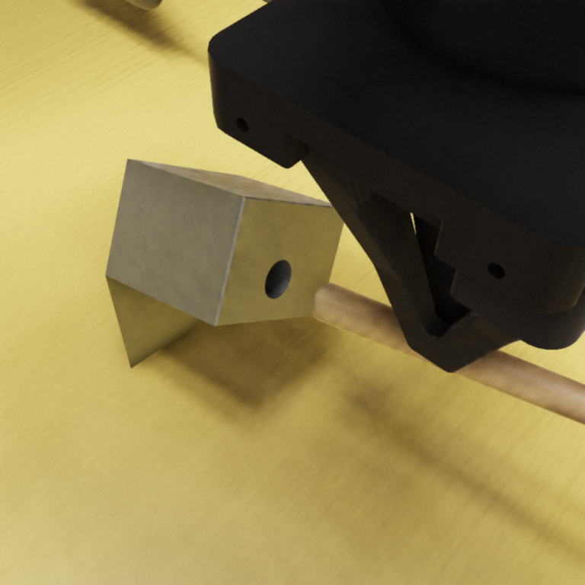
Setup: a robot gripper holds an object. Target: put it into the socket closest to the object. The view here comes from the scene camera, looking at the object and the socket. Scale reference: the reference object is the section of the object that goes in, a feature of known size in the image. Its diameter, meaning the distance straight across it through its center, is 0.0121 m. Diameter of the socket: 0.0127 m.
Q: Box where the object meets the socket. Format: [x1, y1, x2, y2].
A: [240, 220, 410, 390]
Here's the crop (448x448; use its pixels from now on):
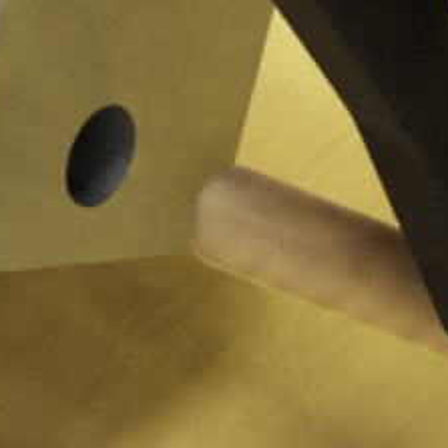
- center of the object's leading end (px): x=213, y=209
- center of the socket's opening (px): x=101, y=156
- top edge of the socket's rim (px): x=121, y=106
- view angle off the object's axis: 58°
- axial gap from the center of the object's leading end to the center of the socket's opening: 14.1 mm
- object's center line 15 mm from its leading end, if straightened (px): x=319, y=251
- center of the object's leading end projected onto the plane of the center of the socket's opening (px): x=119, y=172
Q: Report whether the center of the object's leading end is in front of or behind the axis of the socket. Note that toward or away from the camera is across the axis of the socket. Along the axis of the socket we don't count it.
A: behind
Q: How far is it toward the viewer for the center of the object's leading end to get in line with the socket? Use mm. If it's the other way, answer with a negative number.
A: 4.8
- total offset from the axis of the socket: 4.9 mm
